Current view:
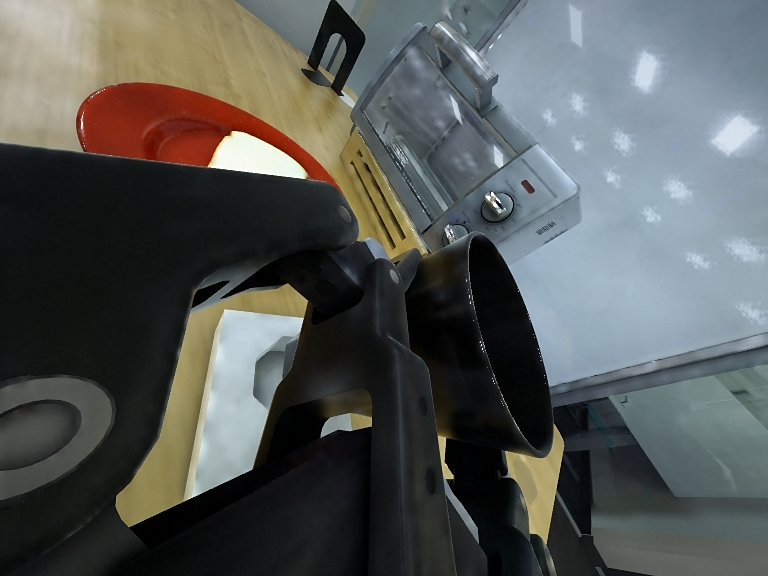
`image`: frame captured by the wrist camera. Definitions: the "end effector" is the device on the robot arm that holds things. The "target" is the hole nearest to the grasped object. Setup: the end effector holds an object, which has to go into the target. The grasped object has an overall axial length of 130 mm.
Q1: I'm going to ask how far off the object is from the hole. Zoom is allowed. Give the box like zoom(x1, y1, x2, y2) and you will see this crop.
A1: zoom(150, 90, 580, 520)
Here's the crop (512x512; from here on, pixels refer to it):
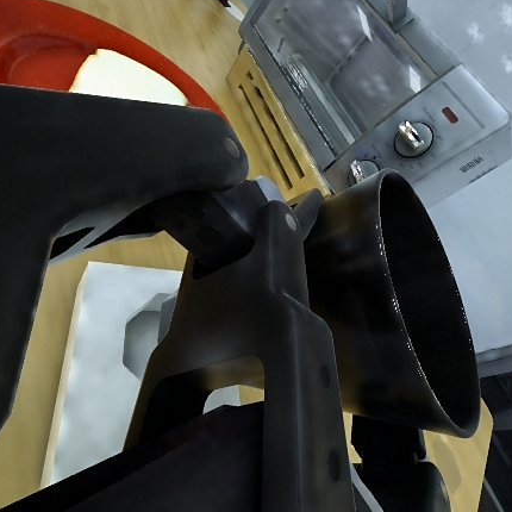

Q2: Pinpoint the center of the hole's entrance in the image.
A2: (176, 338)

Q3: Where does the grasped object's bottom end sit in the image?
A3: (199, 324)

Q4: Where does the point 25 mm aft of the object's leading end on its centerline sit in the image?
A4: (224, 319)

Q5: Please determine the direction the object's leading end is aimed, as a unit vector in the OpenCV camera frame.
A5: [-0.74, 0.29, 0.61]

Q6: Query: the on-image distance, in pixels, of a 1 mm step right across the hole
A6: 1.6

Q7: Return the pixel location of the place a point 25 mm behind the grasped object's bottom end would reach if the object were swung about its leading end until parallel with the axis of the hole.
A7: (219, 309)

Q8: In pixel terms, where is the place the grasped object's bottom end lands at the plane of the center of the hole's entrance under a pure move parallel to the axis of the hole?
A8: (189, 330)

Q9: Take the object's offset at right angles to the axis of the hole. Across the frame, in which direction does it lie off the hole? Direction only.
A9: right

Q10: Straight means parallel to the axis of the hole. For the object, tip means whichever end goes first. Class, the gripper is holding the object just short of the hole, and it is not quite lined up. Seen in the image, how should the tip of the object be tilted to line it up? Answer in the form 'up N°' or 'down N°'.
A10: down 10°

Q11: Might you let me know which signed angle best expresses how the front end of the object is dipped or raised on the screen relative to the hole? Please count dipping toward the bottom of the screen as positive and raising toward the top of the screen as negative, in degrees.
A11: -10°

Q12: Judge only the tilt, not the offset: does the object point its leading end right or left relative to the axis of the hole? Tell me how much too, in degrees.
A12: 10° left

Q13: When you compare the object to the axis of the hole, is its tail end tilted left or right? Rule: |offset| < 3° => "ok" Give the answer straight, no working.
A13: Right

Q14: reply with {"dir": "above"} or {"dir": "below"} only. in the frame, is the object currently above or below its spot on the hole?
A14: {"dir": "above"}

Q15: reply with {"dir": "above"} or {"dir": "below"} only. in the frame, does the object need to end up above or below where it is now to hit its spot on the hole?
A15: {"dir": "below"}
